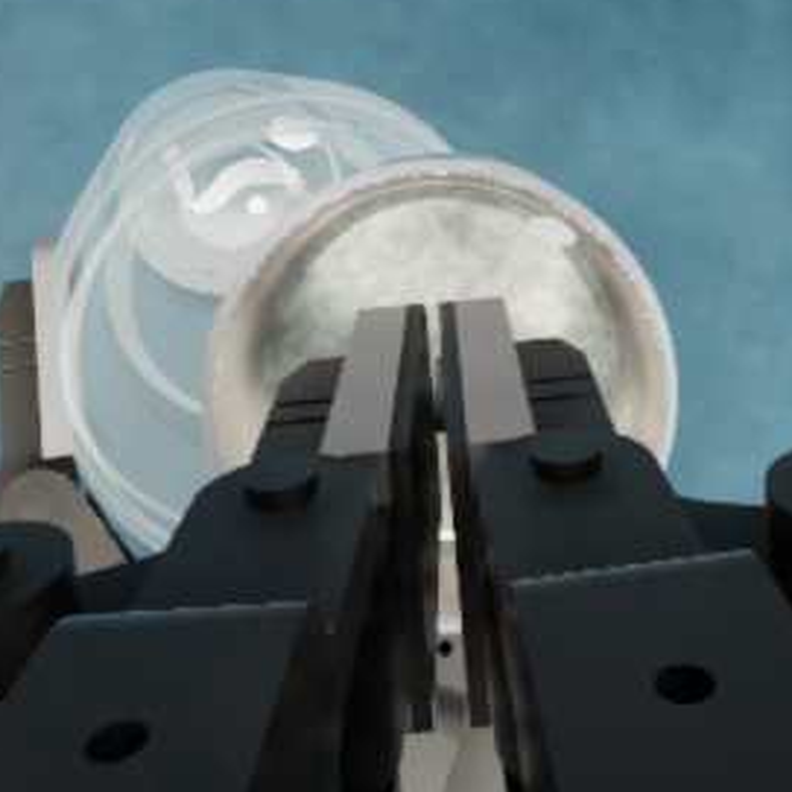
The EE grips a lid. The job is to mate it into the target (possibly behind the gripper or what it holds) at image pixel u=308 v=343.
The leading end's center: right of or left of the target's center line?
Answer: Right

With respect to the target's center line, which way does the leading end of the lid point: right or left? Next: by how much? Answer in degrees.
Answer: Right, 14 deg

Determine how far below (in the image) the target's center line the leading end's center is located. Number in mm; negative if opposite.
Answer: -1.2

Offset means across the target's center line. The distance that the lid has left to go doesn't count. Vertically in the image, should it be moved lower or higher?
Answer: Lower

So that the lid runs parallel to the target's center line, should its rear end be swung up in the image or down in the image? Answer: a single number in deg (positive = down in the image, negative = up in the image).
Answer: -1
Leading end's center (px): [442, 341]
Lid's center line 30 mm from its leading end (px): [440, 425]
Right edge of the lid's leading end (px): [632, 340]
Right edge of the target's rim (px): [511, 329]
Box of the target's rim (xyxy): [85, 135, 509, 553]
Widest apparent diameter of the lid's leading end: 381 px
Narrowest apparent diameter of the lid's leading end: 374 px
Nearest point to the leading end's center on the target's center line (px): [316, 360]
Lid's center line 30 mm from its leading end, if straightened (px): [513, 415]
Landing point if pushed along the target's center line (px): [428, 326]
